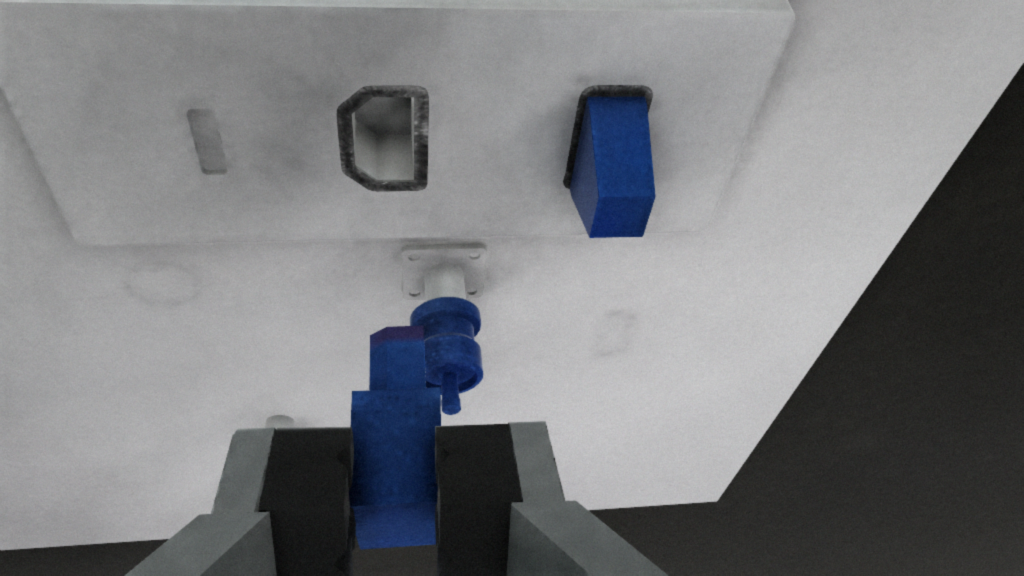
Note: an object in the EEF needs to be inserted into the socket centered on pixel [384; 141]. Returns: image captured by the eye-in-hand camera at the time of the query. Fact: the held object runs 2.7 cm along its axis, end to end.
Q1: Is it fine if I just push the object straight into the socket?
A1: Not yet. Tilt the object's back end 5° towards the camera, pivoting on its leading end. Shift the object 0.13 cm left and 1.55 cm towards the camera. Then slide it straight in.

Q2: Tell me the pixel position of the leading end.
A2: [398, 352]

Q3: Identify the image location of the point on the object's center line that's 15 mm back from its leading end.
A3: [400, 443]

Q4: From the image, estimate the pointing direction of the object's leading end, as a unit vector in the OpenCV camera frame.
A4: [-0.09, -0.85, 0.52]

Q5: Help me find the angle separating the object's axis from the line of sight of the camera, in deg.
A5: 63

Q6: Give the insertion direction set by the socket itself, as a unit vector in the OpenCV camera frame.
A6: [-0.11, -0.80, 0.59]

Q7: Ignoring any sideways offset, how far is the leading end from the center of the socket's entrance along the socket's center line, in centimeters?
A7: 3.08 cm

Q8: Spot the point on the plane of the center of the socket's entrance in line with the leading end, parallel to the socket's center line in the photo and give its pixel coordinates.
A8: [393, 205]

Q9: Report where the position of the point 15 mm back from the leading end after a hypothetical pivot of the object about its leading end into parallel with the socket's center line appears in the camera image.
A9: [401, 439]

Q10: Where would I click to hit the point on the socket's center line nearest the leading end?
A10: [388, 294]
